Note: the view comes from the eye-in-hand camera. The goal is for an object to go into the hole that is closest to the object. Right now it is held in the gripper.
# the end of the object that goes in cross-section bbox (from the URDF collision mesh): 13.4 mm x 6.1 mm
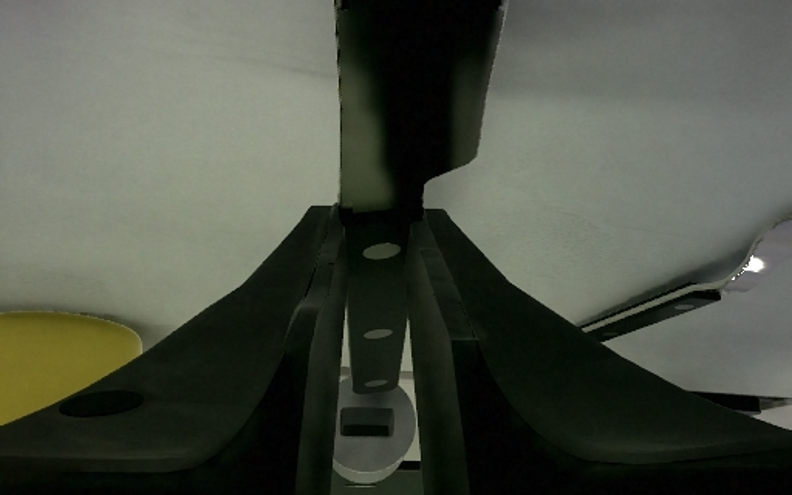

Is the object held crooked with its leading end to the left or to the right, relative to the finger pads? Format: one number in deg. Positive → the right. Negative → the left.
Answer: 0
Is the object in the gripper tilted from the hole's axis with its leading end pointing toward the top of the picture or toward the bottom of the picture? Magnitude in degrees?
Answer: down, 3°
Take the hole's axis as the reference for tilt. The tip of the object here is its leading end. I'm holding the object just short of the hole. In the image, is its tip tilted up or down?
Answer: Down
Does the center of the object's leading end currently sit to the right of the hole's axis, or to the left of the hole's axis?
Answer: right
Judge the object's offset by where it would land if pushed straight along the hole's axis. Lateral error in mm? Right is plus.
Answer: 1.9 mm
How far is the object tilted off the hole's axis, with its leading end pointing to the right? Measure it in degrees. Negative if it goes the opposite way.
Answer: 1
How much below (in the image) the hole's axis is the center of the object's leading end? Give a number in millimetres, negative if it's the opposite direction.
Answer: -10.6
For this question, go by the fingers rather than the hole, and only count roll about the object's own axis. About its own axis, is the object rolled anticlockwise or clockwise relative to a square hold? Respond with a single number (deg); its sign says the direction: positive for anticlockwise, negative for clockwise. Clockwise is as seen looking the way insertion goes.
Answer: 8
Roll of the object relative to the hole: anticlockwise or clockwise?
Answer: anticlockwise
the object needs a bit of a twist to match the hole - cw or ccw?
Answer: cw
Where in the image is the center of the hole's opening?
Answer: (367, 422)
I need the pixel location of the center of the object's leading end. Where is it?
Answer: (374, 384)
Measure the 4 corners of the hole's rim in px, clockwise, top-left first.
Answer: (340, 406), (394, 407), (394, 437), (339, 436)
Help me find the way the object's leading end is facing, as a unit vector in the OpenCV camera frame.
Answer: [-0.04, 0.40, 0.91]
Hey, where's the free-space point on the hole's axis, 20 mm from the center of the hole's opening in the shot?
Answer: (368, 411)
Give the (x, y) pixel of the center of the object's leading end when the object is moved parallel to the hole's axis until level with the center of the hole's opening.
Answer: (374, 385)
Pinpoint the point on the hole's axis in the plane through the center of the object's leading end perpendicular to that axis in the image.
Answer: (367, 421)
